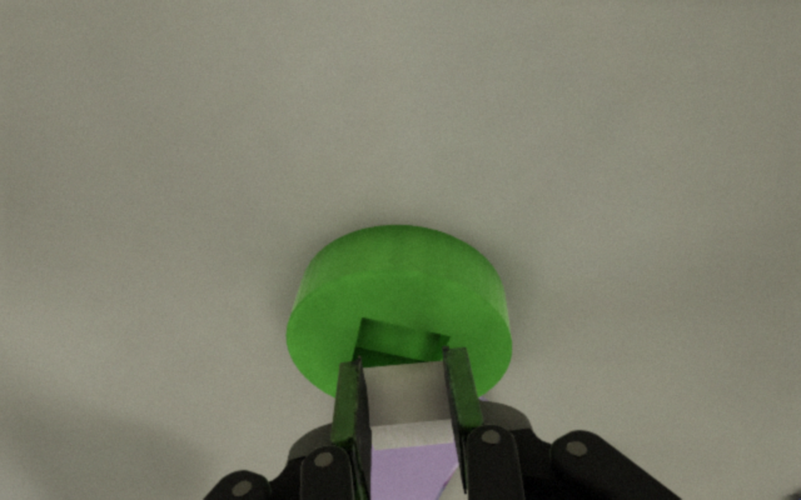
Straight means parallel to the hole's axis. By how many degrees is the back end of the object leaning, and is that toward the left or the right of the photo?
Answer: 9°, toward the right.
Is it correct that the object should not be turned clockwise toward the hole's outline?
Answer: No
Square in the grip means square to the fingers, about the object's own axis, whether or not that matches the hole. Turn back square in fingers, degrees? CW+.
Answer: -3°
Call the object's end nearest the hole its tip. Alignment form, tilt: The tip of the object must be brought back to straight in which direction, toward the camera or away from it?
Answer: The tip must be brought back 13° away from the camera.
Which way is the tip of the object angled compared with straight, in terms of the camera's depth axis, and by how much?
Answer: Toward the camera, 13°
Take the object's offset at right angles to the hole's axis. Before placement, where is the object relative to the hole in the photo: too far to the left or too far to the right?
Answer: It's too far to the right.
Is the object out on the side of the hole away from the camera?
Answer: No
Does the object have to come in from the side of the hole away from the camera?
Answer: No
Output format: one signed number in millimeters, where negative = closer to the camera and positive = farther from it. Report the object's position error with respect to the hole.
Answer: -2.4
